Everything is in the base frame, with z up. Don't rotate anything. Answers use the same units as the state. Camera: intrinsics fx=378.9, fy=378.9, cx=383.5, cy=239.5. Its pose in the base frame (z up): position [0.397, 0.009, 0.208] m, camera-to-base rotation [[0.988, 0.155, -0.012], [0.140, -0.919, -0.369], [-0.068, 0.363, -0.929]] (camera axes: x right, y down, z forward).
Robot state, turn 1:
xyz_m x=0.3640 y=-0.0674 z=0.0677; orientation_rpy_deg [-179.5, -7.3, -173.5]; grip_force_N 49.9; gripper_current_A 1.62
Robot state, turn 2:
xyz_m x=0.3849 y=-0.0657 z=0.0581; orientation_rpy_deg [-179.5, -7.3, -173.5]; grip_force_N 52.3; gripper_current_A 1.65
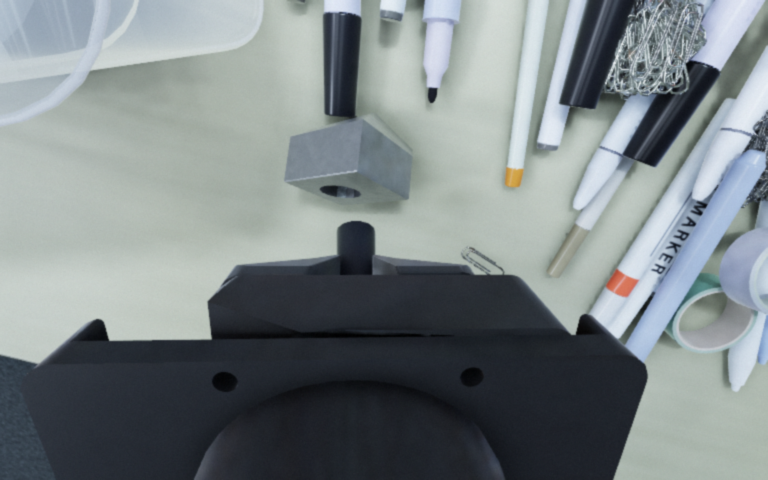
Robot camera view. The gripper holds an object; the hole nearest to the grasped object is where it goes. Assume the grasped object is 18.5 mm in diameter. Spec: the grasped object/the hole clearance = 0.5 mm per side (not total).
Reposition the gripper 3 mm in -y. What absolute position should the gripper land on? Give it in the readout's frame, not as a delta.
x=0.3849 y=-0.0687 z=0.0581
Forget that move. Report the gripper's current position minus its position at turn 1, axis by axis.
x=0.0209 y=0.0017 z=-0.0096
